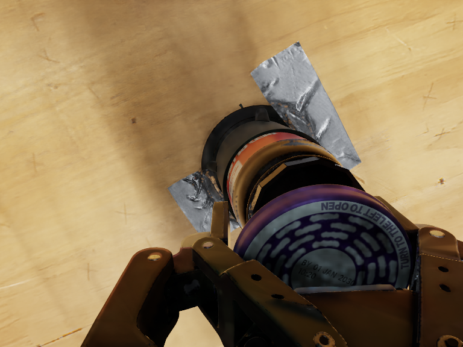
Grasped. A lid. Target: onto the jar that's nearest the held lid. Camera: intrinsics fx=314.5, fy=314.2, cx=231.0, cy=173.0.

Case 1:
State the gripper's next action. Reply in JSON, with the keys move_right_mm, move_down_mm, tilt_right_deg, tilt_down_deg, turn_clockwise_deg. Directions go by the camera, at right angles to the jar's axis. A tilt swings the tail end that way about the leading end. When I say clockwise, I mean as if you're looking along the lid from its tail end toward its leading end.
{"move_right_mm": 9.5, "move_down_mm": -4.2, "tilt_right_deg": 4, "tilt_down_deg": -6, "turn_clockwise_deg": 0}
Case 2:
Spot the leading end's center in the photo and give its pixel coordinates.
(317, 263)
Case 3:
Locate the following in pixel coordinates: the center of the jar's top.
(311, 219)
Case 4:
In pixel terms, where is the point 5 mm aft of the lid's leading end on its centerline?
(321, 271)
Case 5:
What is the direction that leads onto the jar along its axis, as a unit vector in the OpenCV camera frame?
[-0.10, -0.23, 0.97]
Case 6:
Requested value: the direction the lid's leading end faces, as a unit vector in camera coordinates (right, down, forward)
[-0.03, -0.33, 0.94]
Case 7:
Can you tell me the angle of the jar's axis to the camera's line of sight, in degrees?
29
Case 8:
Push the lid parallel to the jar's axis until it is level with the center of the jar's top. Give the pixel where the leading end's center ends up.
(292, 228)
